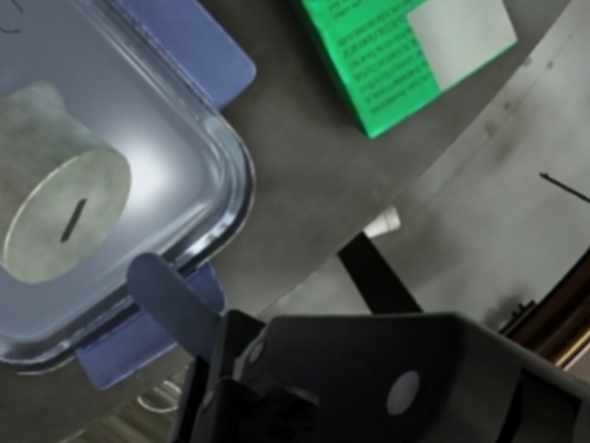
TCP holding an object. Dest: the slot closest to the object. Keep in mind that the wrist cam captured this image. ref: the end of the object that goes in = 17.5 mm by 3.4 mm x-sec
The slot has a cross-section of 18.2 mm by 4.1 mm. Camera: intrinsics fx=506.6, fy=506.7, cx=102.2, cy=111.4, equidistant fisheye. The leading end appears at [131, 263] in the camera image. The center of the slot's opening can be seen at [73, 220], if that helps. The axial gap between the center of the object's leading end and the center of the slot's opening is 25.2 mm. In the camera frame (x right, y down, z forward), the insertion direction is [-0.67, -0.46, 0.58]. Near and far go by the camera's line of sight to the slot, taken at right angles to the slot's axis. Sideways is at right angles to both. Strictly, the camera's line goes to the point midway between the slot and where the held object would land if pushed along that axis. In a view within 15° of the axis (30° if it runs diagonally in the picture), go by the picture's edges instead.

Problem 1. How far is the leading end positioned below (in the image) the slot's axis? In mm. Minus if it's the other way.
-2.1
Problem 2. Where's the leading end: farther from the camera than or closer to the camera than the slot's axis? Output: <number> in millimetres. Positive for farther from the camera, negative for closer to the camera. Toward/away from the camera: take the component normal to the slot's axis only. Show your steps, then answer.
Leading end at [131, 263], slot at [73, 220]
Gap along the axis ≈ 25.2 mm
Pushed straight in, it lands at [80, 218]
Its miss has a component of 3.7 px farther from the camera
Scale that way ≈ 1.46 px/mm
Offset = 3.7 / 1.46 = 2.5 mm
Answer: +2.5
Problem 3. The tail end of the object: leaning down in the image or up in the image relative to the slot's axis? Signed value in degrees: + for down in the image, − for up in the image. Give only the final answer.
+3
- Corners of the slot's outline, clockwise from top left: [79, 199], [88, 198], [67, 241], [59, 242]
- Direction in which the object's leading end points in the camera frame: [-0.61, -0.45, 0.65]
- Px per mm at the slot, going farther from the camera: 1.5
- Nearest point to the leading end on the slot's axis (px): [125, 266]
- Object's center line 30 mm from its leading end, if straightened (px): [202, 322]
